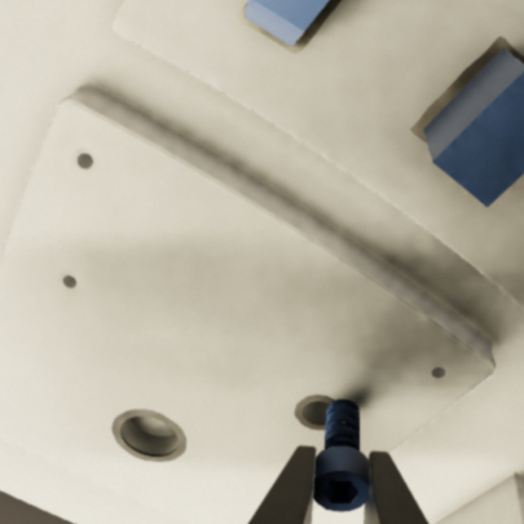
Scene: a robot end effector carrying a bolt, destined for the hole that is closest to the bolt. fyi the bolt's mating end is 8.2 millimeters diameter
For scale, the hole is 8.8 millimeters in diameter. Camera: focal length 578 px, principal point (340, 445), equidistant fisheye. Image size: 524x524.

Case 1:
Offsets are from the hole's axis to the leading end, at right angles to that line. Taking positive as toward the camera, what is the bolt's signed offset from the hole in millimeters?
+2.5 mm
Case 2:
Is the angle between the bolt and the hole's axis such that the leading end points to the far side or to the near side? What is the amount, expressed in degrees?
Far side, 8.3°
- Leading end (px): (343, 410)
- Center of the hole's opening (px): (319, 413)
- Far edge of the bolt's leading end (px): (342, 423)
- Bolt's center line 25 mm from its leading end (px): (341, 481)
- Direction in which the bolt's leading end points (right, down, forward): [0.02, -0.66, 0.75]
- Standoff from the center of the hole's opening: 1.0 mm
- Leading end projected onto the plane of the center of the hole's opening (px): (343, 407)
